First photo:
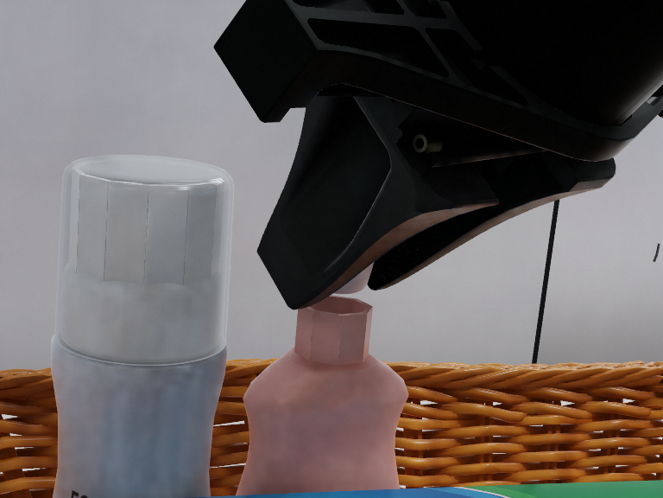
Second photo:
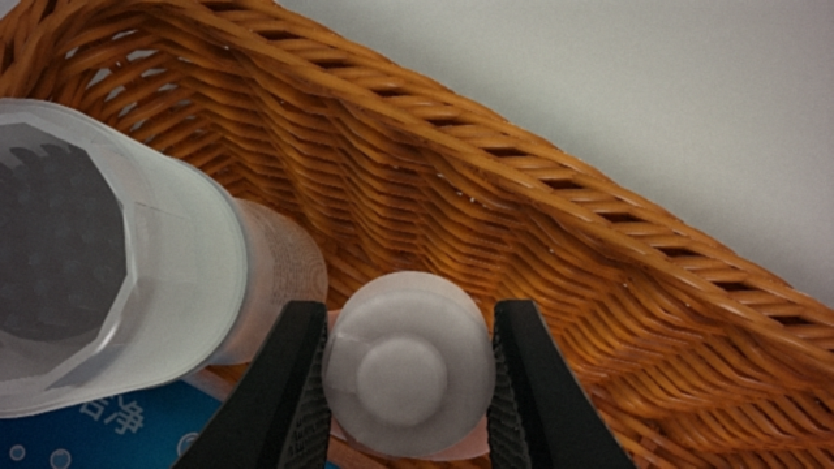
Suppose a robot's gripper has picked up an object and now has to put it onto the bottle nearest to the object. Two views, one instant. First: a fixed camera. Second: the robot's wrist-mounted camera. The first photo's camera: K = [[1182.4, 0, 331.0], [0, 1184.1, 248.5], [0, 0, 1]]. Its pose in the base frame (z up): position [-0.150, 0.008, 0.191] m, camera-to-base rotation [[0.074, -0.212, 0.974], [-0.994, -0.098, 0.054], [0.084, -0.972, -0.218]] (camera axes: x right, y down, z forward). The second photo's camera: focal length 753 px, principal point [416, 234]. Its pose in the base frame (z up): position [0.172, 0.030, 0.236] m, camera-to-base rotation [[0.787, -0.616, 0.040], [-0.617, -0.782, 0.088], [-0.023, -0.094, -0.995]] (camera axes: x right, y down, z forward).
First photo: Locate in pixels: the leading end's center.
[322, 273]
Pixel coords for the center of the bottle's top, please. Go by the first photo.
[336, 305]
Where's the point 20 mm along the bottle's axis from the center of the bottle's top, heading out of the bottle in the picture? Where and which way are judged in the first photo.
[342, 232]
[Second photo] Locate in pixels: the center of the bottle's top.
[388, 400]
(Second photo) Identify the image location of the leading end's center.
[411, 345]
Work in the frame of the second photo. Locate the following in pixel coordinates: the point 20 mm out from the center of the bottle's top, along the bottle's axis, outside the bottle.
[380, 418]
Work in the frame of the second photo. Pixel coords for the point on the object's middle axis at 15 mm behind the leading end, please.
[408, 378]
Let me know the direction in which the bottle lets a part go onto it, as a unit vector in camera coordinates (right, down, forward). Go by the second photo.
[0.02, 0.09, 1.00]
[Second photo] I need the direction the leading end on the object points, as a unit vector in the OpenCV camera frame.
[0.02, -0.16, 0.99]
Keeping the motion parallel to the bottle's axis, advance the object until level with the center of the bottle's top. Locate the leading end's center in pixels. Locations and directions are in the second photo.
[412, 344]
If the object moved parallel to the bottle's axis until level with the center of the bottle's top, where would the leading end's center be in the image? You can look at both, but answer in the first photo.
[320, 294]
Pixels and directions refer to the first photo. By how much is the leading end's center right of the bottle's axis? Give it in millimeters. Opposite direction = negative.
-4.6
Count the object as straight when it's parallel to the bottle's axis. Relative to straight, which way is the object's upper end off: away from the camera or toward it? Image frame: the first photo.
Its upper end is off toward the camera.
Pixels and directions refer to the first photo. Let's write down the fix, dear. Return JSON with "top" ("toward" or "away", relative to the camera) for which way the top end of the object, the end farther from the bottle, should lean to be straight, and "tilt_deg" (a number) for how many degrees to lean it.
{"top": "away", "tilt_deg": 10}
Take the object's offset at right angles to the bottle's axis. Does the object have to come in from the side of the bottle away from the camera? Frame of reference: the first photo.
Yes
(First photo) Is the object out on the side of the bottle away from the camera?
Yes
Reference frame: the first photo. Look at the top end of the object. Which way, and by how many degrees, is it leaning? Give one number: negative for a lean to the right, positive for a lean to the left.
-11°
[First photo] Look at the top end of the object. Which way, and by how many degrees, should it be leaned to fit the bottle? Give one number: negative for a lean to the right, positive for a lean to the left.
+11°
